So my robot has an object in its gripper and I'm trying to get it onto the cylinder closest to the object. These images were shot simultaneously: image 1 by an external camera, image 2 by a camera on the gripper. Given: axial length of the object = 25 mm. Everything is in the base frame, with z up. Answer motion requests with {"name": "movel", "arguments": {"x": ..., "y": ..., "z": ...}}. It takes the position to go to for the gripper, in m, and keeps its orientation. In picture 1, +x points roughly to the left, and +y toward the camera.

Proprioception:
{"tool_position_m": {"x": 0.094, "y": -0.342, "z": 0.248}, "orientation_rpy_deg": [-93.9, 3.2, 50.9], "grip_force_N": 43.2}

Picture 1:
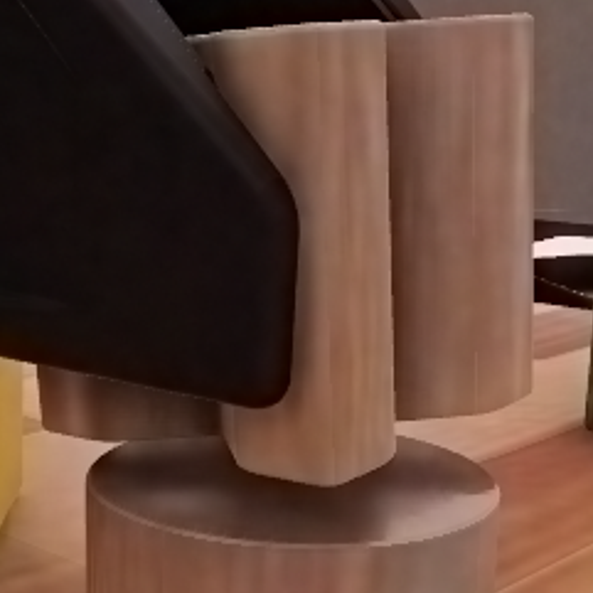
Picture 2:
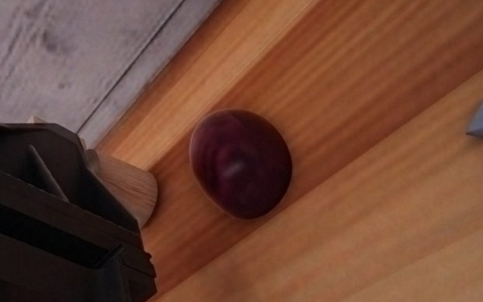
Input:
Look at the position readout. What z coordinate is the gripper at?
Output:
0.248
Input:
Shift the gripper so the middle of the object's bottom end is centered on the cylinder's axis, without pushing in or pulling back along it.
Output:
{"name": "movel", "arguments": {"x": 0.094, "y": -0.342, "z": 0.248}}
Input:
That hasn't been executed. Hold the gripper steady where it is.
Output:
{"name": "movel", "arguments": {"x": 0.094, "y": -0.342, "z": 0.248}}
